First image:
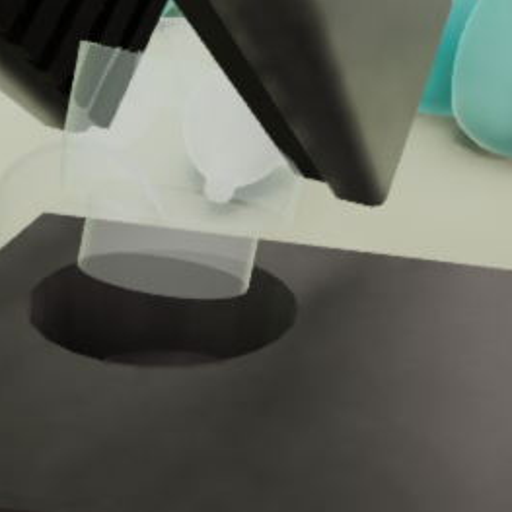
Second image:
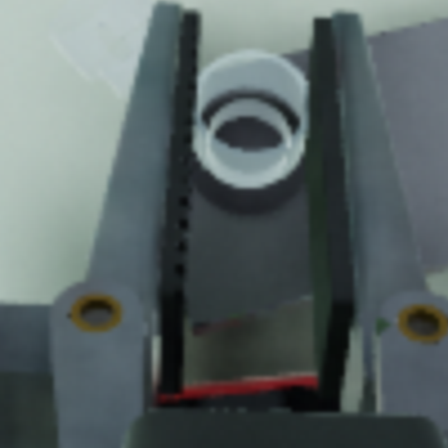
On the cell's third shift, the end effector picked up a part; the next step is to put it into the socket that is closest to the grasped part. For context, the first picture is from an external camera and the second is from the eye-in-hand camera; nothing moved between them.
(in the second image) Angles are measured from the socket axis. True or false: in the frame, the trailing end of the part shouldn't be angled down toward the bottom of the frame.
False
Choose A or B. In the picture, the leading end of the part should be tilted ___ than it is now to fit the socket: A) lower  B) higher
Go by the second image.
B
